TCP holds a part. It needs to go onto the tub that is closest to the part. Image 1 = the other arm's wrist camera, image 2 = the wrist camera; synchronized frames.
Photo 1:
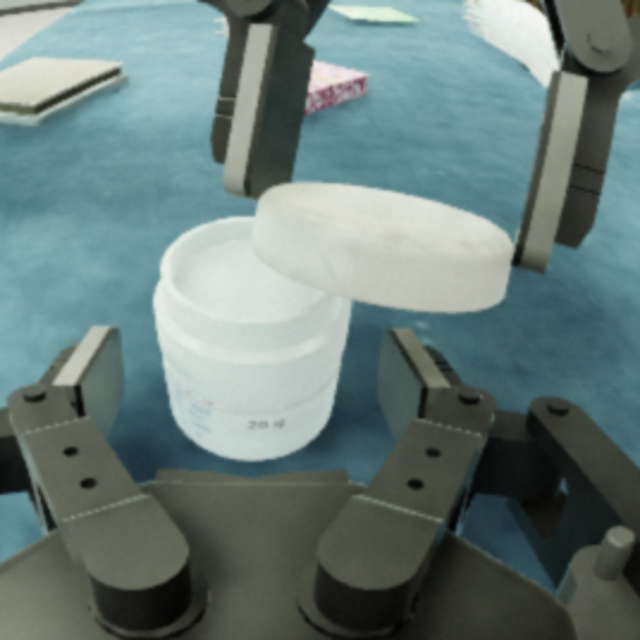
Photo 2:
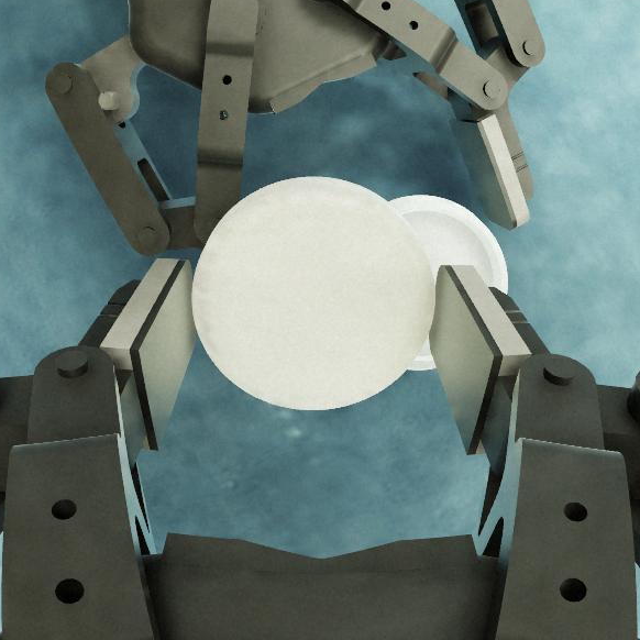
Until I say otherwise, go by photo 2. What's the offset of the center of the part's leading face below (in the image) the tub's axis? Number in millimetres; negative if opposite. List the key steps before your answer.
Leading end at (313, 291), tub at (428, 285)
Gap along the axis ≈ 9.2 mm
Pushed straight on, it lands at (314, 289)
Its miss has a component of 3.2 px down in the image
Scale that way ≈ 3.88 px/mm
Offset = 3.2 / 3.88 = 0.8 mm
Answer: 0.8
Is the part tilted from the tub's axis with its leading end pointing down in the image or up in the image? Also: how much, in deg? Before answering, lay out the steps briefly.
Leading end at (313, 291)
10 mm back along its center line: (314, 308)
If it were straight, that would be at (312, 294)
The difference has a component of 14.5 px down in the image
At about 4.54 px/mm, that's 14.5 / 4.54 = 3.2 mm
Its back end leans asin(3.2 / 10) = 19° that way, so its leading end points up in the image
Answer: Up, 19°
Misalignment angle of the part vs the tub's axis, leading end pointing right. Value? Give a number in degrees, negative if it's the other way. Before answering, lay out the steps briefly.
Leading end at (313, 291)
10 mm back along its center line: (314, 308)
If it were straight, that would be at (312, 294)
The difference has a component of 1.9 px right
At about 4.57 px/mm, that's 1.9 / 4.57 = 0.4 mm
Its back end leans asin(0.4 / 10) = 2° that way, so its leading end points left
Answer: -2
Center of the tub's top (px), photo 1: (253, 262)
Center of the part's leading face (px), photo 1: (379, 263)
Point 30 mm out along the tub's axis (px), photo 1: (254, 146)
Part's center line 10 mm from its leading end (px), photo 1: (387, 218)
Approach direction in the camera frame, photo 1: [-0.02, 0.77, 0.64]
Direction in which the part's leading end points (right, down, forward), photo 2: [-0.01, -0.24, 0.97]
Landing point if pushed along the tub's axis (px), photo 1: (373, 296)
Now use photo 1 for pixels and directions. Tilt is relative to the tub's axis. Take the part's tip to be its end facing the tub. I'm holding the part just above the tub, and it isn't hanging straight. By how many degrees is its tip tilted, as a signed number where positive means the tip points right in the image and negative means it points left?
-4°
